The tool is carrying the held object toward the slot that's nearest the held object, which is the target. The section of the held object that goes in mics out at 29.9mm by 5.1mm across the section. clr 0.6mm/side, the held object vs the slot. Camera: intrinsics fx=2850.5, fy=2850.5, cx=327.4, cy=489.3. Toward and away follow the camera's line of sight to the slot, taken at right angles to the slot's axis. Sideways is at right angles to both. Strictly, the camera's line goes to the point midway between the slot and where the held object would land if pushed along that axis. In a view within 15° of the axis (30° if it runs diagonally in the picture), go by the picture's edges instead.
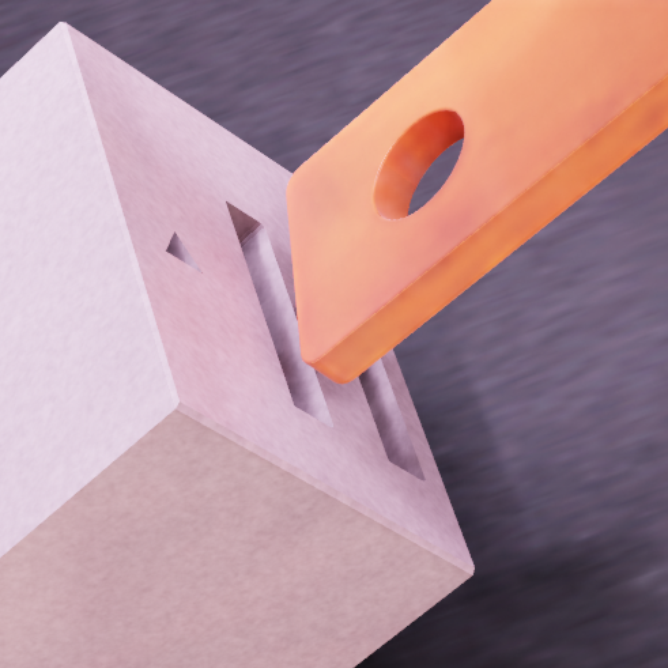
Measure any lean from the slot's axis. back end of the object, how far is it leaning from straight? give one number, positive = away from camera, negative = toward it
-6.0°

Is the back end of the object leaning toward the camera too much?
Yes

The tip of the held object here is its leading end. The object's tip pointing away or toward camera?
away

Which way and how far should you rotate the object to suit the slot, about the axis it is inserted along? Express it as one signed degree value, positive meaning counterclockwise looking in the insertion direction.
+9.0°
